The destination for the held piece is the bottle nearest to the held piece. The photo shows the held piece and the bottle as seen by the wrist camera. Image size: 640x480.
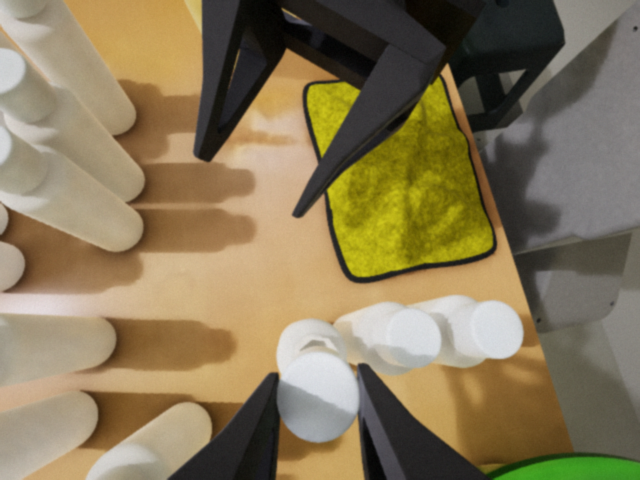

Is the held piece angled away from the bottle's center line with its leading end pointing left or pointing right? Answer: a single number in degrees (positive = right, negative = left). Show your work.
Leading end at [318, 383]
20 mm back along its center line: [318, 394]
If it were straight, that would be at [325, 394]
The difference has a component of 6.7 px left
At about 3.35 px/mm, that's 6.7 / 3.35 = 2.0 mm
Its back end leans asin(2.0 / 20) = 6° that way, so its leading end points right
Final answer: 6
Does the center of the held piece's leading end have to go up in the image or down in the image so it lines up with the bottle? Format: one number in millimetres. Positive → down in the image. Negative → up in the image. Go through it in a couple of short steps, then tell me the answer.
Leading end at [318, 383], bottle at [317, 359]
Gap along the axis ≈ 25.8 mm
Pushed straight on, it lands at [312, 373]
Its miss has a component of 13.6 px down in the image
Scale that way ≈ 2.47 px/mm
Offset = 13.6 / 2.47 = 5.5 mm
Final answer: -5.5
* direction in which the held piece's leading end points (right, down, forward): [0.00, 0.24, 0.97]
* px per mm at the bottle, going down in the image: 2.4
